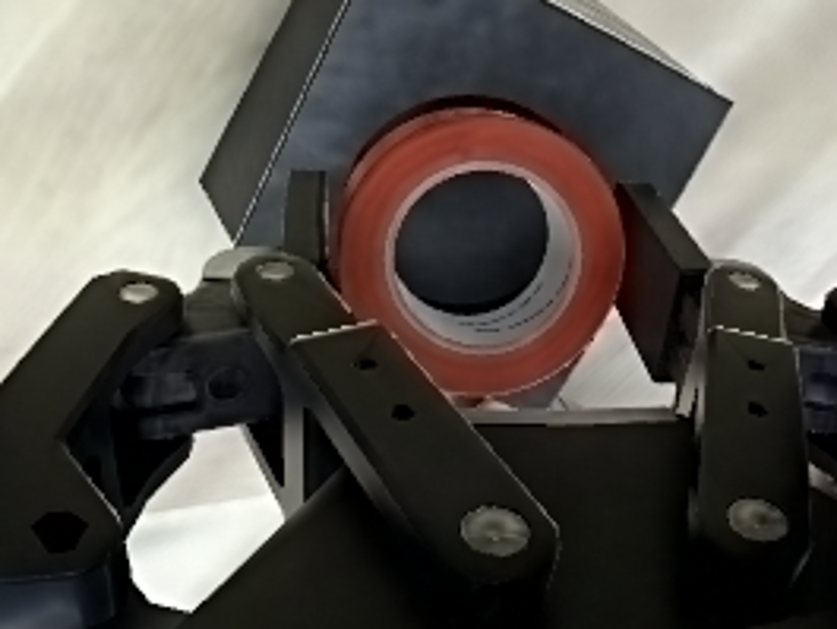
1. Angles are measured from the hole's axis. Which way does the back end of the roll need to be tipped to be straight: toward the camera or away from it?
The back end needs to be tipped away from the camera.
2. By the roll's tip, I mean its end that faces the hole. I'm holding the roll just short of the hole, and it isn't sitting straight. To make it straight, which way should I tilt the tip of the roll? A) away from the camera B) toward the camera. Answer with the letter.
B
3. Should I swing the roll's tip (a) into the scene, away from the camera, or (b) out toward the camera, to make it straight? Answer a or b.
b
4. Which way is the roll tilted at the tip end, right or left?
Left
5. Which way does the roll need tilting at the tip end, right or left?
Right
